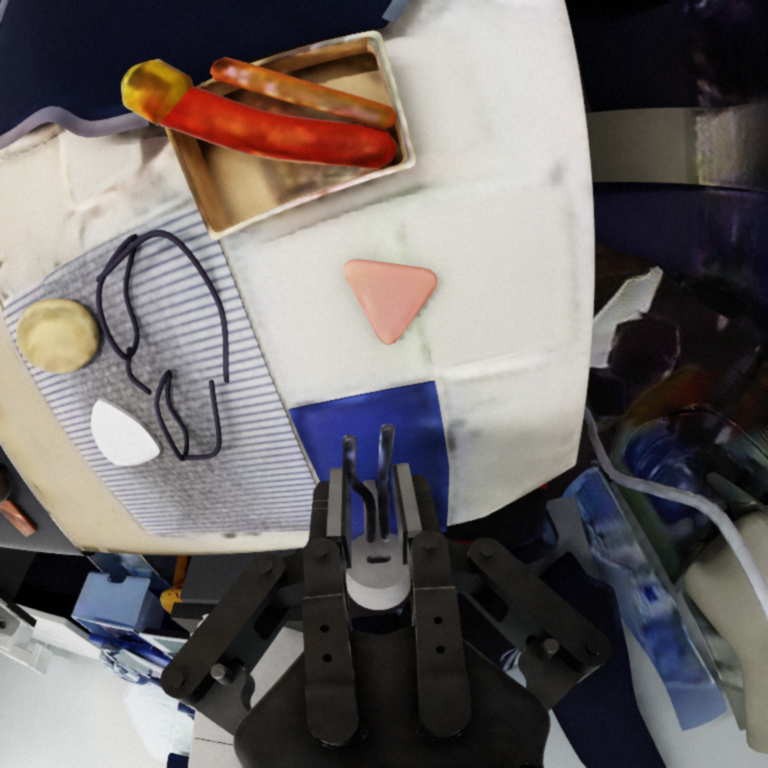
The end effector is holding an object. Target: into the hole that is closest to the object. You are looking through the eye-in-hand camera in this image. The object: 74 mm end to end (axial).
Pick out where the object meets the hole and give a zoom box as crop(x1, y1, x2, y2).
crop(330, 470, 430, 570)
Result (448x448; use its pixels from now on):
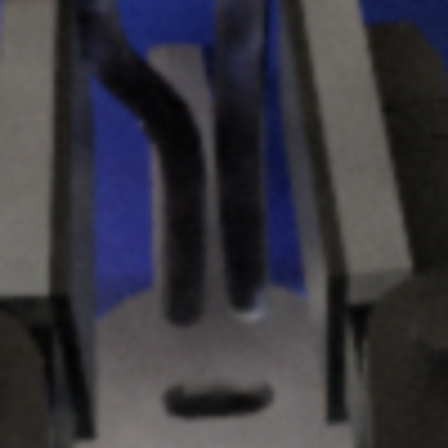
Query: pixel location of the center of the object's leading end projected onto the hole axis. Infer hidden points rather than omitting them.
[217, 338]
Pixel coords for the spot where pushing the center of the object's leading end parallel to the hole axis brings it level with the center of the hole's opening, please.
[216, 377]
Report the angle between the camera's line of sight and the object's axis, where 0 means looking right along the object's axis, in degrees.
34.9
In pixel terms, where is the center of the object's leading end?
[216, 316]
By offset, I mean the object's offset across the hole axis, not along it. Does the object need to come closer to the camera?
Yes.
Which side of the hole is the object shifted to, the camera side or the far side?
The far side, 3 mm.
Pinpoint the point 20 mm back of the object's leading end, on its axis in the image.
[215, 208]
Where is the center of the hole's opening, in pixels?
[217, 398]
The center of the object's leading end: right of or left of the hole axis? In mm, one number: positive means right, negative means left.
0
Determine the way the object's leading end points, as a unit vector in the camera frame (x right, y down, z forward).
[0.00, 0.85, 0.53]
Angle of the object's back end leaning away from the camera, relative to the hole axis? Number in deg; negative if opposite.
0.4
